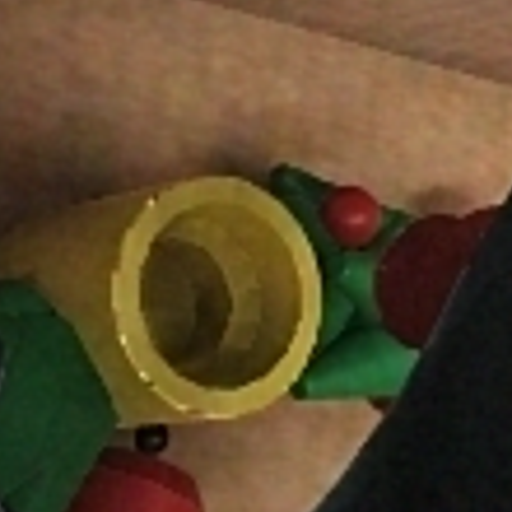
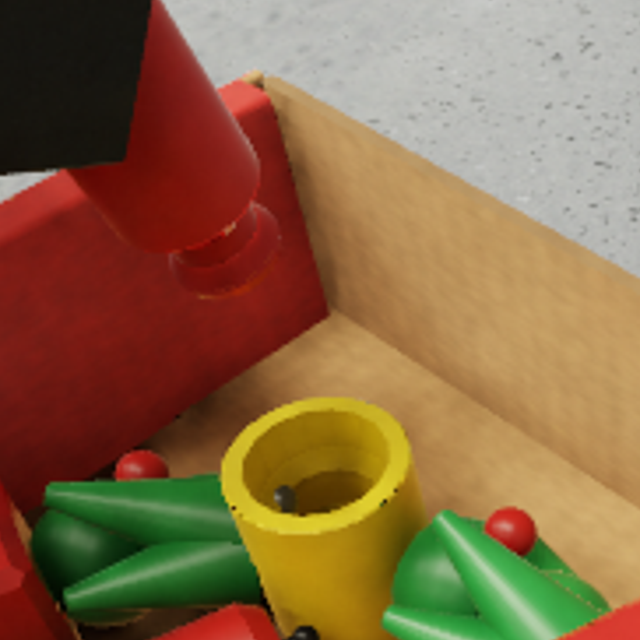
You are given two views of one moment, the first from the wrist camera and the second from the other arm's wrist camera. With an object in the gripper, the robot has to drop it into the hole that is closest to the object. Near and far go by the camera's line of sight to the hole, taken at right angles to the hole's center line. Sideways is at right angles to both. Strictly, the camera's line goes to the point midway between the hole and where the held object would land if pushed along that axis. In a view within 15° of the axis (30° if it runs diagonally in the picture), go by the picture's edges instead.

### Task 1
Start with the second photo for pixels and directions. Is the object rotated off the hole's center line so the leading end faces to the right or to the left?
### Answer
Right

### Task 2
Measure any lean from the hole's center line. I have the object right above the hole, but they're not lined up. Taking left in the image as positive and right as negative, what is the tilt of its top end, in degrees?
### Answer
13.1°

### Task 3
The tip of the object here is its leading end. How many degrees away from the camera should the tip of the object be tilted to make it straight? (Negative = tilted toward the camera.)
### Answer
-5.7°

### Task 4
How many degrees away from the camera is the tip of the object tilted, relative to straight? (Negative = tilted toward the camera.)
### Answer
5.7°
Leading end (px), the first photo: (424, 280)
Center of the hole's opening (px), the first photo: (222, 294)
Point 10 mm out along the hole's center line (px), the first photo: (282, 285)
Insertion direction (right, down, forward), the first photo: [-0.74, 0.15, 0.66]
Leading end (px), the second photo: (233, 260)
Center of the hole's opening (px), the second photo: (316, 461)
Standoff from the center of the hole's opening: 0.0322 m
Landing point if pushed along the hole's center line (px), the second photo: (304, 467)
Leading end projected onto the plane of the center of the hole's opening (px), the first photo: (219, 311)

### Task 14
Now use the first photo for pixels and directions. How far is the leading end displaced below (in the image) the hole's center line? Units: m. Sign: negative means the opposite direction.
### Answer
0.0016

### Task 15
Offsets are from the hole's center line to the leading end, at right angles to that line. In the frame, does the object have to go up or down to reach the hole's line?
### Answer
It has to go up in the frame.
